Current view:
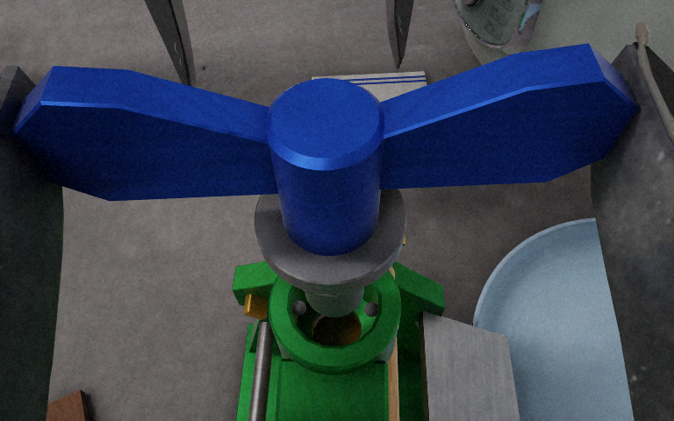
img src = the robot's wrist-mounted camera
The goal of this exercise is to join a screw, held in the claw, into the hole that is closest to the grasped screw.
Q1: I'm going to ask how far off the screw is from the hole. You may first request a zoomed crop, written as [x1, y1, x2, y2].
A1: [220, 140, 480, 400]
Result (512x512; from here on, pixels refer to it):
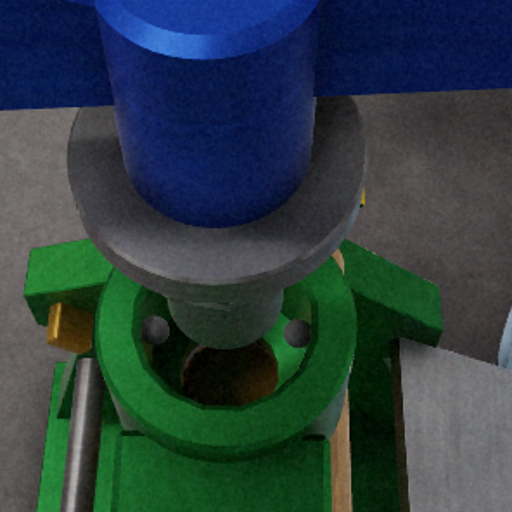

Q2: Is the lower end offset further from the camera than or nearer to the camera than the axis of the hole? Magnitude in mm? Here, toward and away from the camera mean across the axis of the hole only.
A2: 2 mm nearer

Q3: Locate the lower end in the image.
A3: (225, 299)

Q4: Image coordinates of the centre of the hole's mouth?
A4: (224, 318)

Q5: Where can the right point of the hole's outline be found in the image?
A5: (313, 312)

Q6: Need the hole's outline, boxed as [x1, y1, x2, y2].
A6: [137, 241, 312, 404]

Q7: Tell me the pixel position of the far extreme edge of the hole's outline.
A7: (219, 239)

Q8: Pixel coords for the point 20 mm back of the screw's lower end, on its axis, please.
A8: (220, 207)

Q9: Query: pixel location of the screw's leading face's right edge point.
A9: (282, 296)

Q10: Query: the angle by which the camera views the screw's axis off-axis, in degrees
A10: 23.7

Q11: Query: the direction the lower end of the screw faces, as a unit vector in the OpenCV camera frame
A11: [0.02, 0.54, 0.84]

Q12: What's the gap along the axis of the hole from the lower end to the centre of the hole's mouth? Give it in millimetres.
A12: 10 mm

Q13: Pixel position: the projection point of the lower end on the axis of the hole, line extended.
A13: (222, 282)

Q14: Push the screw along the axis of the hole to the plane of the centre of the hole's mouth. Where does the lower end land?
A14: (227, 335)

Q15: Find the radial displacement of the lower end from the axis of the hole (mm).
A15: 2
